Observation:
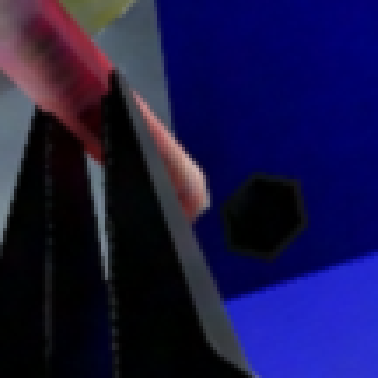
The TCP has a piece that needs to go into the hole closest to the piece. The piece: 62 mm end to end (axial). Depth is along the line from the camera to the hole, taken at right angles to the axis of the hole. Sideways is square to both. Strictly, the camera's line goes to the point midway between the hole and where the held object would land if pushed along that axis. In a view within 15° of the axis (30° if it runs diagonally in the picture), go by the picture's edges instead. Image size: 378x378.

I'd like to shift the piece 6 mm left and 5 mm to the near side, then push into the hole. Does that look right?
Not yet. That move goes the wrong way. Tilt the piece's back end 10.1° to the far side, pivoting on its leading end. Shift the piece 6 mm right and 5 mm to the near side. Then guide it straight in.
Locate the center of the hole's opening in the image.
(263, 215)
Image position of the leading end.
(182, 198)
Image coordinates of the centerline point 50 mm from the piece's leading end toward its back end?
(10, 14)
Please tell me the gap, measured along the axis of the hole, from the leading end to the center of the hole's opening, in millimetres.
6 mm
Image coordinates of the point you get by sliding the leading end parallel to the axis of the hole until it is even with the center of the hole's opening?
(200, 220)
